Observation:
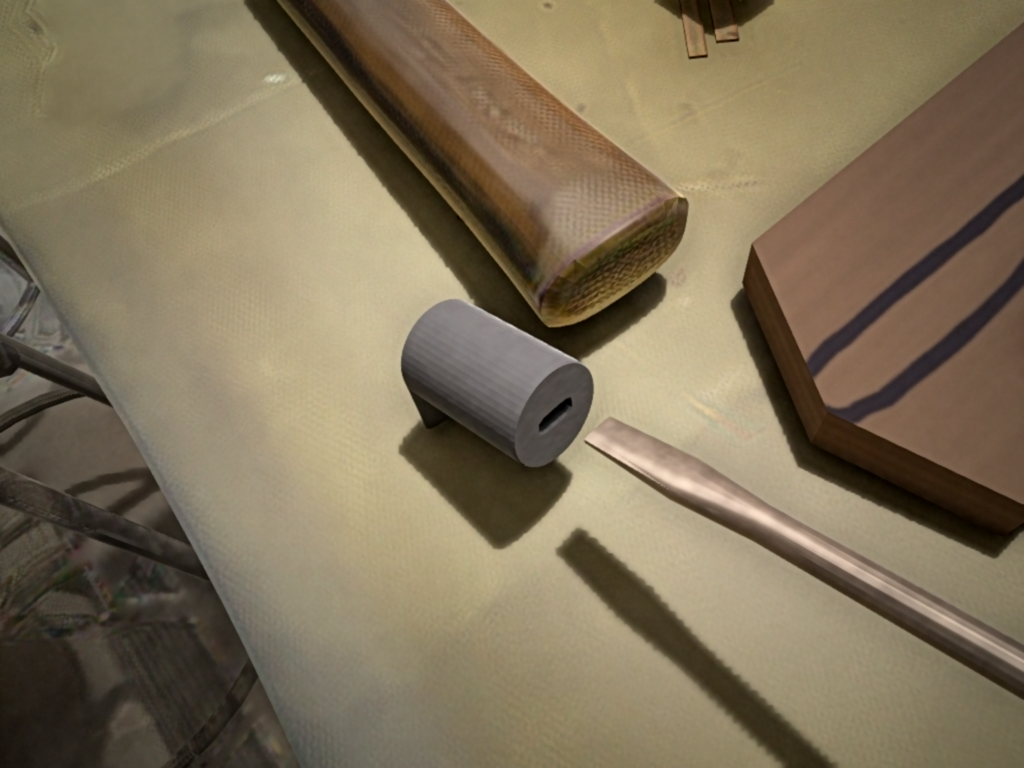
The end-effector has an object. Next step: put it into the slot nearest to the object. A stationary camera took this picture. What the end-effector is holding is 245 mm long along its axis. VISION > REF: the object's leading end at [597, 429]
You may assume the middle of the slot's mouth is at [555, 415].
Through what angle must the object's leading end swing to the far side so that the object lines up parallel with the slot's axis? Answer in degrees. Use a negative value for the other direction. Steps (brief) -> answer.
Leading end at [597, 429]
50 mm back along its center line: [879, 590]
If it were straight, that would be at [878, 594]
The difference has a component of 0.8 px to the near side
At about 1.22 px/mm, that's 0.8 / 1.22 = 0.7 mm
Its rear end leans asin(0.7 / 50) = 1° that way, so its leading end points to the far side
So: -1
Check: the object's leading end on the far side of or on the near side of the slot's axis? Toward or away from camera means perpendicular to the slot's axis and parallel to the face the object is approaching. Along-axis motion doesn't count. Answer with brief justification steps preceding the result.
Leading end at [597, 429], slot at [555, 415]
Gap along the axis ≈ 9.4 mm
Pushed straight in, it lands at [557, 406]
Its miss has a component of 3.6 px to the near side
Scale that way ≈ 2.97 px/mm
Offset = 3.6 / 2.97 = 1.2 mm
So: near side
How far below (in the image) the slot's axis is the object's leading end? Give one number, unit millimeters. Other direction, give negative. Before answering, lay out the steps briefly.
Leading end at [597, 429], slot at [555, 415]
Gap along the axis ≈ 9.4 mm
Pushed straight in, it lands at [557, 406]
Its miss has a component of 9.3 px toward the top of the picture
Scale that way ≈ 5.62 px/mm
Offset = 9.3 / 5.62 = 1.7 mm
So: -1.7
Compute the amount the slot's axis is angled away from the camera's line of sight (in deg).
58 deg
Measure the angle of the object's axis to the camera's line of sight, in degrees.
60 deg
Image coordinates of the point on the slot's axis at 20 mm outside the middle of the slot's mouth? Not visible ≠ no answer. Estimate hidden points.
[644, 469]
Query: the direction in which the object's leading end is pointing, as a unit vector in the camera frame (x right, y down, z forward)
[-0.70, -0.40, 0.59]
